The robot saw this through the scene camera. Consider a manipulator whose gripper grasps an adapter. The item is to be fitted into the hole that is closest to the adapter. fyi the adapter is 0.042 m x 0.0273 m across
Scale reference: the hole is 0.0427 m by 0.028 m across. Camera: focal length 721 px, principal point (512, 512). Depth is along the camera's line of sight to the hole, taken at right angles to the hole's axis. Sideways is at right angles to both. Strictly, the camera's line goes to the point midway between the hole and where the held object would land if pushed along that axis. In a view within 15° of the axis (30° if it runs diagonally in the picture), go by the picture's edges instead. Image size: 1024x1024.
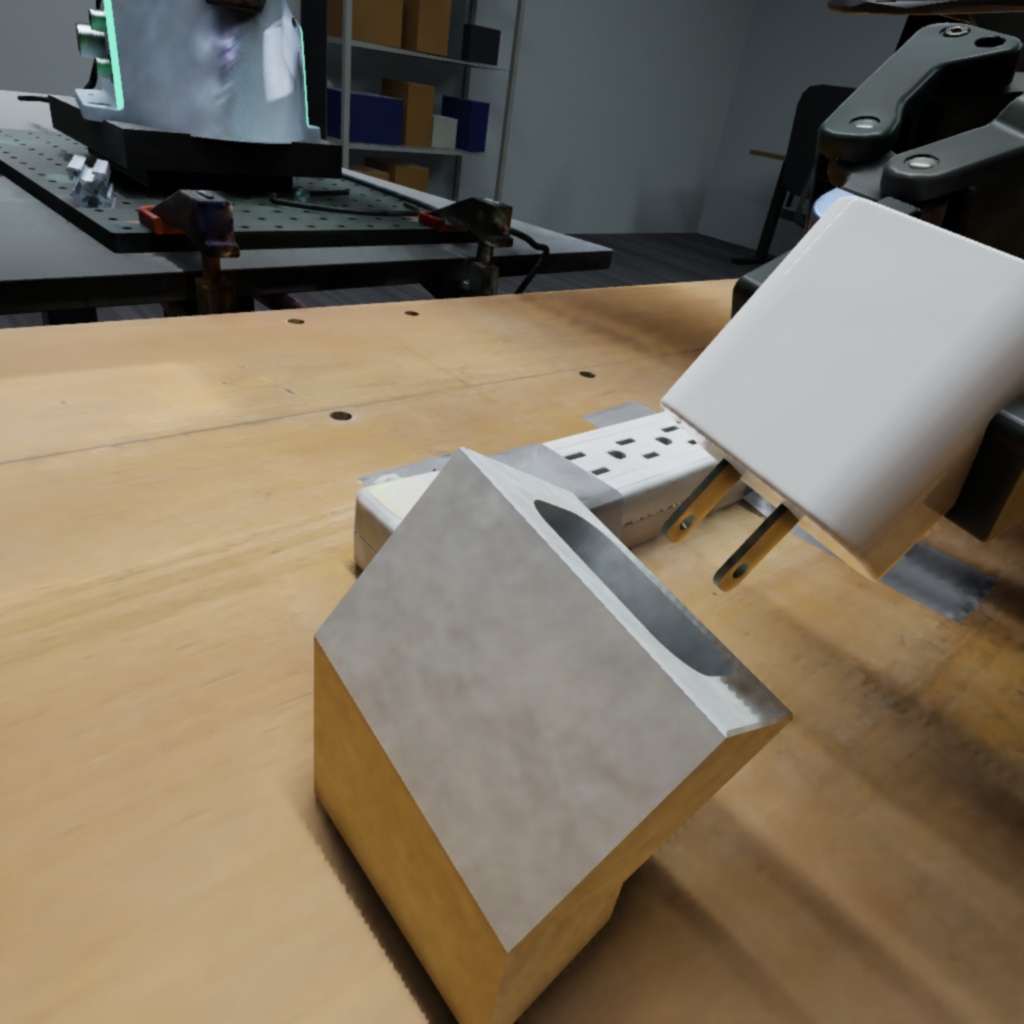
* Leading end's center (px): (692, 562)
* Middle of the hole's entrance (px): (631, 583)
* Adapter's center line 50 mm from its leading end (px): (917, 321)
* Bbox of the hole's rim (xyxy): [534, 499, 732, 676]
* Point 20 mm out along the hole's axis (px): (709, 496)
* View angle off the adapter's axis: 86°
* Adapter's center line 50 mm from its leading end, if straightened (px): (919, 314)
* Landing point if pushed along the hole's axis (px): (651, 606)

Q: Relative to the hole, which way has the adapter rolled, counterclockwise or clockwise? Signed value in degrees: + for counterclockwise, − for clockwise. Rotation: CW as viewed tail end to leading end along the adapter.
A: -8

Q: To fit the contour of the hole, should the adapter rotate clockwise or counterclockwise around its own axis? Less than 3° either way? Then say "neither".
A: Counterclockwise

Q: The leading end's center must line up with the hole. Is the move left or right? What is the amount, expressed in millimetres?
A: Left, 5 mm

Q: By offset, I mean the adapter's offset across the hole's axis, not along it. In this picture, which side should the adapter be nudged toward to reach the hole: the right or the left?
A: It should be nudged toward the left.

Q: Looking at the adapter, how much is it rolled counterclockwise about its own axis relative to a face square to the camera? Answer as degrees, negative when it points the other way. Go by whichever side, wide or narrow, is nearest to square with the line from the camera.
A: -26

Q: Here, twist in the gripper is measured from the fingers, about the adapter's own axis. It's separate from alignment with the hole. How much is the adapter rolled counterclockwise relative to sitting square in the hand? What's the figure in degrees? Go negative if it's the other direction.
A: 0

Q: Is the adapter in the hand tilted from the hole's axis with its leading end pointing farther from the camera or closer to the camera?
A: Closer

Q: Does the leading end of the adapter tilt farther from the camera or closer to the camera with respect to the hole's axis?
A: Closer

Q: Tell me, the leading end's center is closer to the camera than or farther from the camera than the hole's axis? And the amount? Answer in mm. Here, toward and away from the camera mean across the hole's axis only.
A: Closer, 3 mm

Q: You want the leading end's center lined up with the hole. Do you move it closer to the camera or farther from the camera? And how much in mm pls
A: Farther, 3 mm

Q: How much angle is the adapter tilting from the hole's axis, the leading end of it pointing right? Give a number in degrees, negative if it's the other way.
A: -1

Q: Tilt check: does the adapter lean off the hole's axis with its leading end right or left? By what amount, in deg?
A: Left, 1°
